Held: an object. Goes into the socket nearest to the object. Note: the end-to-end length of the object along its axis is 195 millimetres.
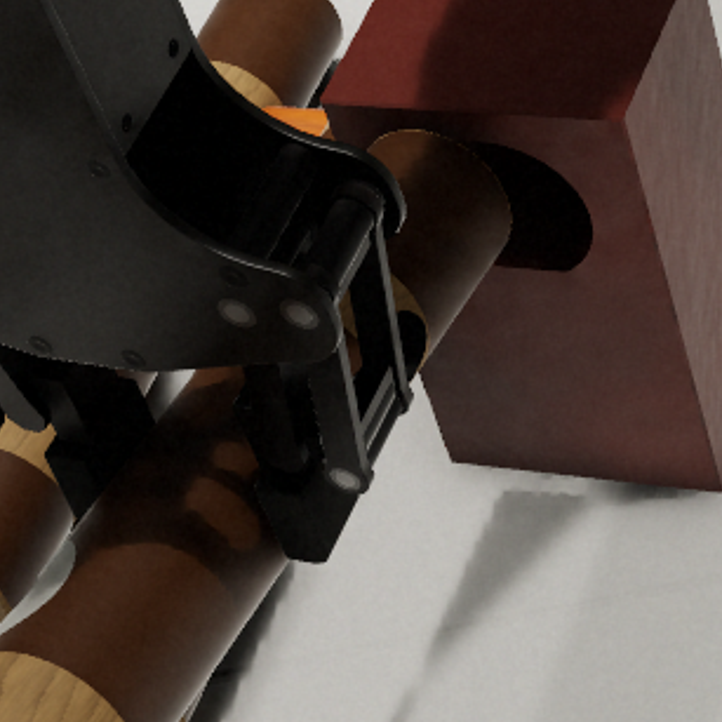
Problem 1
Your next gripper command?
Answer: Swing the object's tail end 7° to the right and 6° away from the viewer, pivoting on its leading end. Shift the object 12 mm to the right. Then slide it straight in.
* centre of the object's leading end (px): (434, 199)
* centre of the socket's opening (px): (503, 211)
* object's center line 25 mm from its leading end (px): (374, 282)
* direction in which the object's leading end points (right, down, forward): [0.41, -0.59, 0.70]
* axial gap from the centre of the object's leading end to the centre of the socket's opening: 5 mm
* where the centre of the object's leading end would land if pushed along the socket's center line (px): (443, 181)
